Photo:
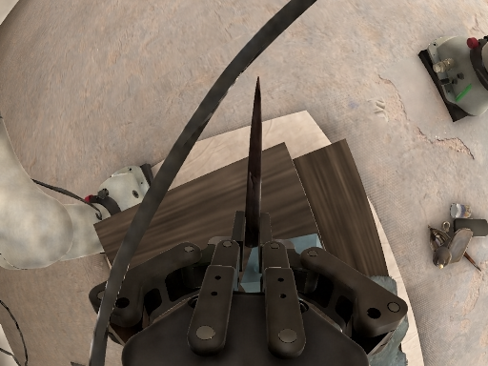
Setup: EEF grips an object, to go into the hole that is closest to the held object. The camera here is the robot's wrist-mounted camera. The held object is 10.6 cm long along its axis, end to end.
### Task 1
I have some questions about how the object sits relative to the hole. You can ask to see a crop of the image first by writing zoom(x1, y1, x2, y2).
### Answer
zoom(170, 150, 310, 290)
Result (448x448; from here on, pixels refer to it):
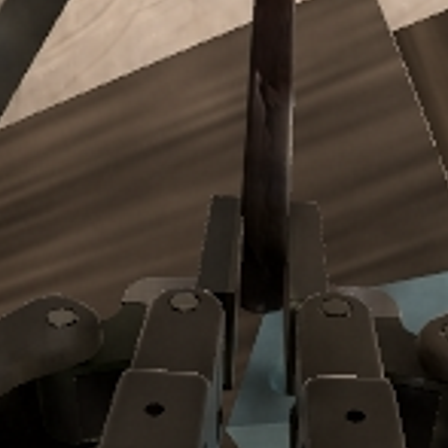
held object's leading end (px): (260, 299)
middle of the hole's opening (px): (299, 367)
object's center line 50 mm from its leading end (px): (271, 81)
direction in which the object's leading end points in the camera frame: [-0.03, 0.91, 0.41]
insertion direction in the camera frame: [0.41, 0.83, 0.37]
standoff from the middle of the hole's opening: 22.1 mm
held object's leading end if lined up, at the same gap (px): (260, 299)
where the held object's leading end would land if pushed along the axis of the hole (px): (299, 368)
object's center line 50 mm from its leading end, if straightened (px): (152, 104)

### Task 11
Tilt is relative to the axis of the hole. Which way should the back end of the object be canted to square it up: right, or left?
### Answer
It should be canted left.

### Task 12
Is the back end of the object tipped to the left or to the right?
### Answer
right
